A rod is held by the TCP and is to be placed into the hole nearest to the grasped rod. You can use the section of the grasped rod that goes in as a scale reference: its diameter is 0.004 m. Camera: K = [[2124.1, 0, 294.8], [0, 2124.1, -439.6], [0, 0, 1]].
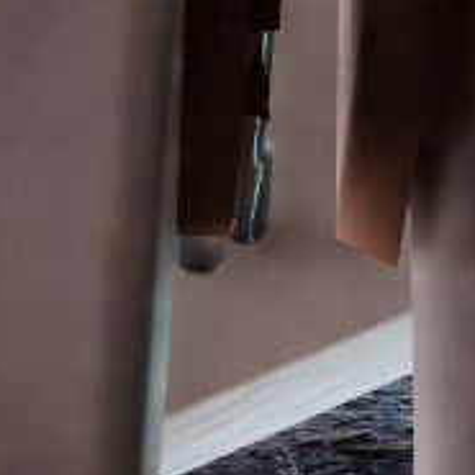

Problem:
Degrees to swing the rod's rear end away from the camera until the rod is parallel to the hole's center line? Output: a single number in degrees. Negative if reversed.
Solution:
-9
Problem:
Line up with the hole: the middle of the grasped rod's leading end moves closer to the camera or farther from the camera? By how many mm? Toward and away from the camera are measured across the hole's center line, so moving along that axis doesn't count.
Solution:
closer, 1.6 mm
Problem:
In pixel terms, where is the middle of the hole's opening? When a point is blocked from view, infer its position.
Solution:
(199, 244)
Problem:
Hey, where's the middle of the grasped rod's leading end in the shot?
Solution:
(243, 230)
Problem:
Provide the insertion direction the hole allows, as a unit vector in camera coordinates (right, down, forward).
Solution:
[-0.06, 0.56, 0.82]
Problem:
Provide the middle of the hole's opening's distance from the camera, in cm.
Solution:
18.0 cm
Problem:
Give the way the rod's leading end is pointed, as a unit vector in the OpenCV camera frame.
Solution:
[-0.06, 0.69, 0.72]
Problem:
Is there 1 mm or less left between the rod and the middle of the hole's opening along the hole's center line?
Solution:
yes
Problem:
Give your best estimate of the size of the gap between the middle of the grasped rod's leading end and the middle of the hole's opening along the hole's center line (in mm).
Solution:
0.0 mm
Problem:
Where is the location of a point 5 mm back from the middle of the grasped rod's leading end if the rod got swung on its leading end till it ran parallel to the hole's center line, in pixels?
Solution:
(246, 210)
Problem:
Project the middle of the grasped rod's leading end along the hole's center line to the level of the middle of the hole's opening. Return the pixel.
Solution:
(243, 230)
